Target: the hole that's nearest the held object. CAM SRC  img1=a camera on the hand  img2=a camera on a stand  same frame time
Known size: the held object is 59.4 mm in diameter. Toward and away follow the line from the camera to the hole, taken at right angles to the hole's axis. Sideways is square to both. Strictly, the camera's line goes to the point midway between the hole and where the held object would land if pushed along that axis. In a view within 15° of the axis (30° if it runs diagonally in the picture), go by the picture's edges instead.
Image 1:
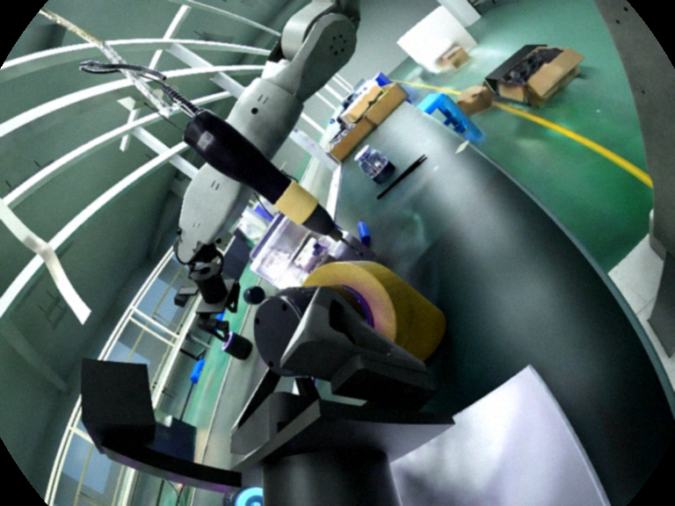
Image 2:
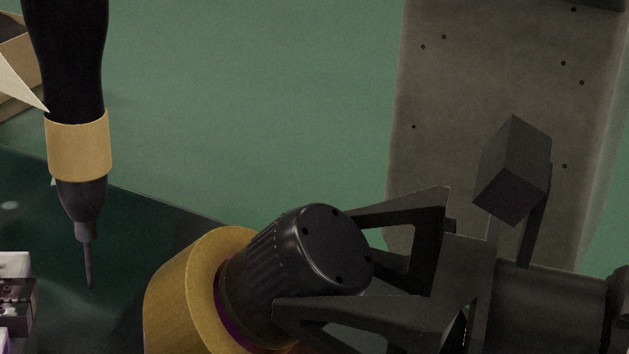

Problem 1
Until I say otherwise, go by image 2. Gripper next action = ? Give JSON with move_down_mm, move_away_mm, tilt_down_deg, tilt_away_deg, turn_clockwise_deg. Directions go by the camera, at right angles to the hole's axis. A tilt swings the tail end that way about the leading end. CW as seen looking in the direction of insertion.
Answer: {"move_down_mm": 0.6, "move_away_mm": -1.2, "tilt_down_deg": 3, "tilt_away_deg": 1, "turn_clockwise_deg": 0}
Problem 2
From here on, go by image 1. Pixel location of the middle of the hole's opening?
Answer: (339, 322)
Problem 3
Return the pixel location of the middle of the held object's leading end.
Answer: (339, 321)
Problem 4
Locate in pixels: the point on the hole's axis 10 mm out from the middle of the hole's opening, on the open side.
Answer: (332, 324)
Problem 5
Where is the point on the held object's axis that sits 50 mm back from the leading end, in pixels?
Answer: (293, 333)
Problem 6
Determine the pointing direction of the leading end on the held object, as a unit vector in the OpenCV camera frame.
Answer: [0.58, 0.05, 0.81]
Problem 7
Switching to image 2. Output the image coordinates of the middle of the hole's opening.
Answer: (258, 304)
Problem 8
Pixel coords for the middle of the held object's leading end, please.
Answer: (261, 301)
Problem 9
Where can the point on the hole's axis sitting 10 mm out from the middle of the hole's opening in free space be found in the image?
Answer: (269, 297)
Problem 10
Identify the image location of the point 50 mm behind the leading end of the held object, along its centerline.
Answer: (319, 258)
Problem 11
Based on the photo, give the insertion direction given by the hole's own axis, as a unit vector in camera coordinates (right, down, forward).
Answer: [-0.66, 0.47, 0.59]
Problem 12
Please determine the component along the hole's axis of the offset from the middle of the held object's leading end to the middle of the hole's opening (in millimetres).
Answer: 2.2 mm
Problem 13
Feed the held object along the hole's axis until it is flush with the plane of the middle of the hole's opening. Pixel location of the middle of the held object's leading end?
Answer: (258, 303)
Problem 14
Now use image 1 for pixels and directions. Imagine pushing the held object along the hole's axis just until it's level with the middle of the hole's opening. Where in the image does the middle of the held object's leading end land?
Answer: (340, 320)
